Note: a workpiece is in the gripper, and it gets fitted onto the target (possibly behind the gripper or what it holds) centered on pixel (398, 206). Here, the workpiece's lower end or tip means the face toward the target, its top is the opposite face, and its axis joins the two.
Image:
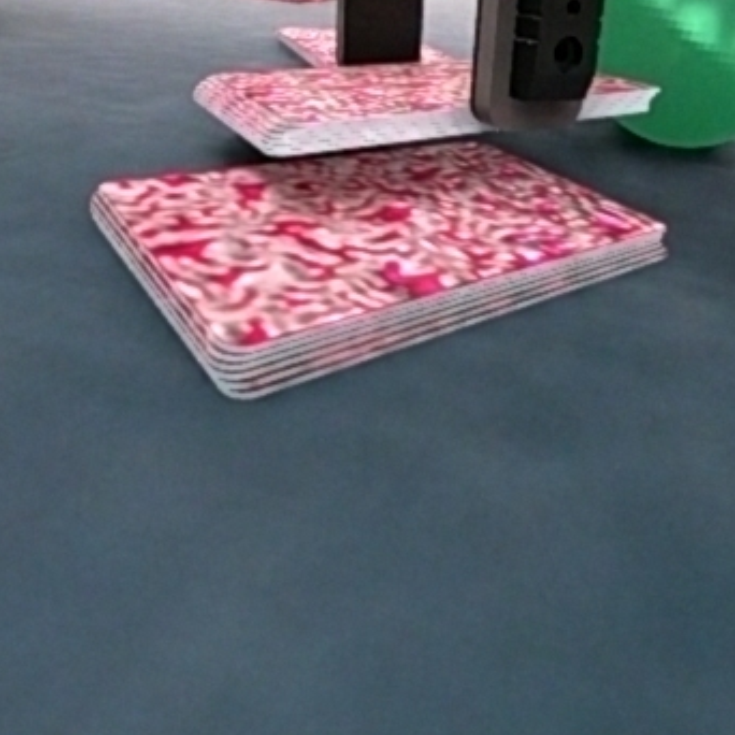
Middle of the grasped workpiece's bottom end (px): (420, 103)
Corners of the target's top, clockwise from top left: (89, 183), (477, 139), (677, 227), (222, 357)
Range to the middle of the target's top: 12.8 cm
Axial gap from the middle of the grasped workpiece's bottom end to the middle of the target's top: 10.8 mm
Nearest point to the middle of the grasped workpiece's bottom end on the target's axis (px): (404, 150)
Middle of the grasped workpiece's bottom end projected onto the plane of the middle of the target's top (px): (416, 148)

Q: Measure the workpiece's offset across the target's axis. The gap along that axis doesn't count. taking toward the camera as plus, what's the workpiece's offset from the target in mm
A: -37.1 mm

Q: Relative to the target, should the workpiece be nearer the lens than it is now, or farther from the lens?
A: Nearer

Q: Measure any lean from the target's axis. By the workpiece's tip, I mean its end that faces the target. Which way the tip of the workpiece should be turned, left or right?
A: It should be turned to the left.

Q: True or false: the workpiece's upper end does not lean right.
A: true

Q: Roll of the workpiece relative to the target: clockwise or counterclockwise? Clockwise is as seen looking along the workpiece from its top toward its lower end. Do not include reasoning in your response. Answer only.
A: Clockwise

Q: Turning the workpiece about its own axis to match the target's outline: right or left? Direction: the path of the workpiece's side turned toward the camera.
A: Right

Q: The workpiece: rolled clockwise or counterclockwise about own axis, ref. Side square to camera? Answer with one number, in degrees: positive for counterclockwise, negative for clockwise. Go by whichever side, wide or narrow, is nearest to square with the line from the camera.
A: 29.2

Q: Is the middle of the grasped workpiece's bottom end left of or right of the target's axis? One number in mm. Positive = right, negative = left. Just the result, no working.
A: 2.4

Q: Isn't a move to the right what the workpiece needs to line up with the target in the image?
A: No

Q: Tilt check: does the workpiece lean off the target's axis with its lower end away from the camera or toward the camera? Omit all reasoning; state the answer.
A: Toward

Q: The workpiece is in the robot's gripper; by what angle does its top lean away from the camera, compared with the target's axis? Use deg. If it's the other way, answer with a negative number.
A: 2.3
